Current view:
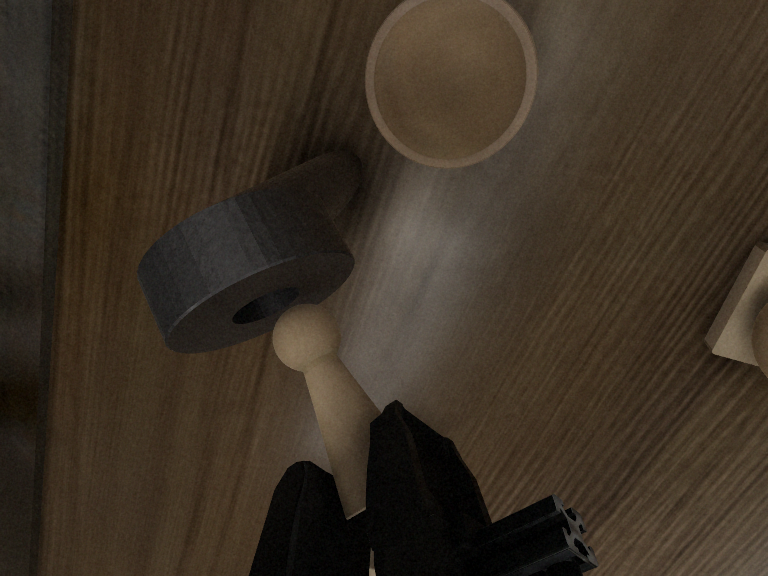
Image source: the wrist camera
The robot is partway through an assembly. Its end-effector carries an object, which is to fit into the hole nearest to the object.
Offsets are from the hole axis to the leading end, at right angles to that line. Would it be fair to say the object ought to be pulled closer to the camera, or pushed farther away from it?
pushed
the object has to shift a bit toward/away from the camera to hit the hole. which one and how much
away, 5.6 mm
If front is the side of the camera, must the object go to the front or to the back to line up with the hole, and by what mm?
To the back, 5.6 mm.
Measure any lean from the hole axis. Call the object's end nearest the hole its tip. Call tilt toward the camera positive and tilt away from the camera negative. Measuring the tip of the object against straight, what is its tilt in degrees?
-7°
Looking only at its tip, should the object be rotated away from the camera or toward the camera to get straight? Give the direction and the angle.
Toward the camera, 7°
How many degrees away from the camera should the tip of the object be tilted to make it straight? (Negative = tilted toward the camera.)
-7°
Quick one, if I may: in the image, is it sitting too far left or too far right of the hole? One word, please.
right
